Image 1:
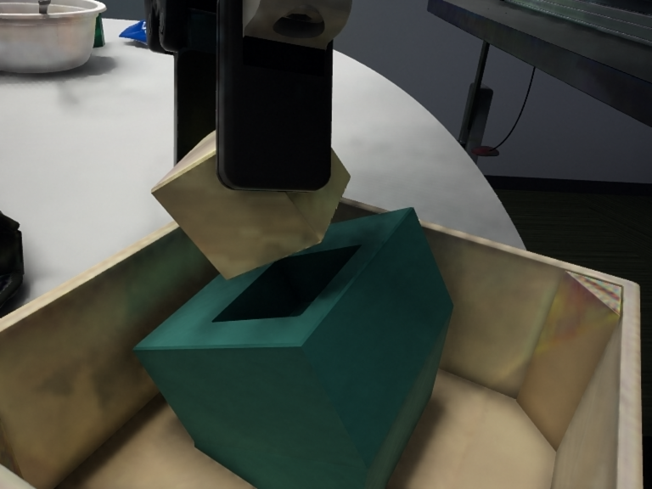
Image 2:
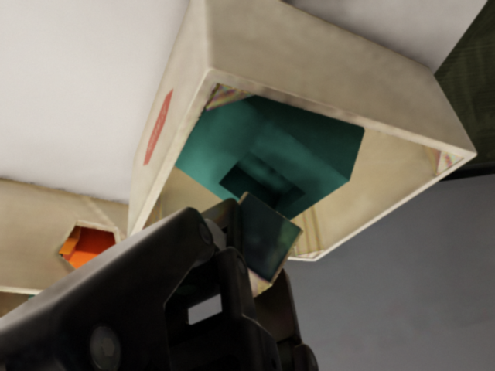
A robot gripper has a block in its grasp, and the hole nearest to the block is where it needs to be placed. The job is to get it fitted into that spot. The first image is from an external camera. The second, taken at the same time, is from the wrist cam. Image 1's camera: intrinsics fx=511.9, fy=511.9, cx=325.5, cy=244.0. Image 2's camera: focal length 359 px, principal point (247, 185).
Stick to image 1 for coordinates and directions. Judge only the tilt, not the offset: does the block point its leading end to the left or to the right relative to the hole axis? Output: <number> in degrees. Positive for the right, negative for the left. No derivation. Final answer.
+10.0

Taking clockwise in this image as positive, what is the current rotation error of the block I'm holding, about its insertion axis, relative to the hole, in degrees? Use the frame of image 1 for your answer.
-11.1°

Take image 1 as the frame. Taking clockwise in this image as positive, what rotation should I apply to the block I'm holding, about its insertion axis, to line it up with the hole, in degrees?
+11.1°

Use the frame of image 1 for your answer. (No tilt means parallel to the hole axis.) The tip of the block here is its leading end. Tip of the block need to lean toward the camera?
Yes

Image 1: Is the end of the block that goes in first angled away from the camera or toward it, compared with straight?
away

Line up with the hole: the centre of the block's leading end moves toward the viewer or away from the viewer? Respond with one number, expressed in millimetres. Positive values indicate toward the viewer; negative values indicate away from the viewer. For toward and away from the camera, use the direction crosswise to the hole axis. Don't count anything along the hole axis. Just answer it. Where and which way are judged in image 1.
-6.3

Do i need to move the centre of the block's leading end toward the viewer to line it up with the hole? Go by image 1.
No
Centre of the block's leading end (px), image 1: (291, 227)
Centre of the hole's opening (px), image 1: (287, 282)
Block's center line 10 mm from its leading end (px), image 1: (267, 196)
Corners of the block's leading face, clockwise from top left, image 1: (268, 216), (352, 176), (322, 243), (226, 282)
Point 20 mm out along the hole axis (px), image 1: (252, 217)
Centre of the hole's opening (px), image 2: (259, 188)
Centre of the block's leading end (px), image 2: (265, 222)
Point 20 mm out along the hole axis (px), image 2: (242, 219)
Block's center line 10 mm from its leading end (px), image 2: (254, 239)
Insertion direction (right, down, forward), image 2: [0.39, -0.68, 0.63]
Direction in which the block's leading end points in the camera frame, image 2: [0.52, -0.69, 0.50]
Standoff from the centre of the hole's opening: 14.7 mm
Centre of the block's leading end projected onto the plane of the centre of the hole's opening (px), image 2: (276, 199)
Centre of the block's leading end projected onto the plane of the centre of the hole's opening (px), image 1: (316, 277)

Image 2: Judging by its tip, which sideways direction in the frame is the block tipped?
Right

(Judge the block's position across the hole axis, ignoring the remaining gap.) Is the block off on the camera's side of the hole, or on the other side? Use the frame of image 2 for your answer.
the other side
